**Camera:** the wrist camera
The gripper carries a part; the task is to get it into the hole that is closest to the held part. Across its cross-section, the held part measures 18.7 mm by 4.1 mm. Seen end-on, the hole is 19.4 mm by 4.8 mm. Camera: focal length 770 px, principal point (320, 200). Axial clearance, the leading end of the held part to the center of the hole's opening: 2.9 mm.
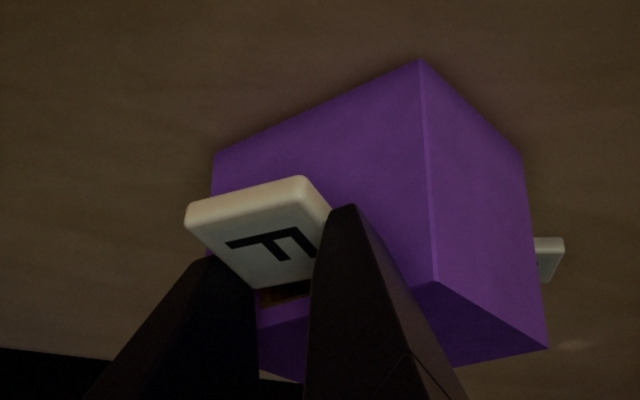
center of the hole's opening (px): (318, 274)
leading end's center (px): (307, 270)
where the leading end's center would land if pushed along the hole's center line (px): (320, 276)
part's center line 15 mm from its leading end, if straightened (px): (236, 233)
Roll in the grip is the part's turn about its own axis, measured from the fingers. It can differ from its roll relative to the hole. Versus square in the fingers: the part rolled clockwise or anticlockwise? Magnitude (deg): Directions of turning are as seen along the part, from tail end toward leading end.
clockwise, 8.5°
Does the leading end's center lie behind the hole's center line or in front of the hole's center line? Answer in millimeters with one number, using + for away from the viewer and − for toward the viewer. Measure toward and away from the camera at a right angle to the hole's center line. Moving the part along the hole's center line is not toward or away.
0
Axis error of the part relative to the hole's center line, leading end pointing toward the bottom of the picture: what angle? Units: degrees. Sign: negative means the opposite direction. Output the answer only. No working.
12.9
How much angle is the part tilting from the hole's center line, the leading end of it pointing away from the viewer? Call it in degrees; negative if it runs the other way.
3.6
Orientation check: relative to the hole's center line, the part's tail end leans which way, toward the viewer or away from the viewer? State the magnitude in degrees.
toward, 3.6°
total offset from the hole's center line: 0 mm
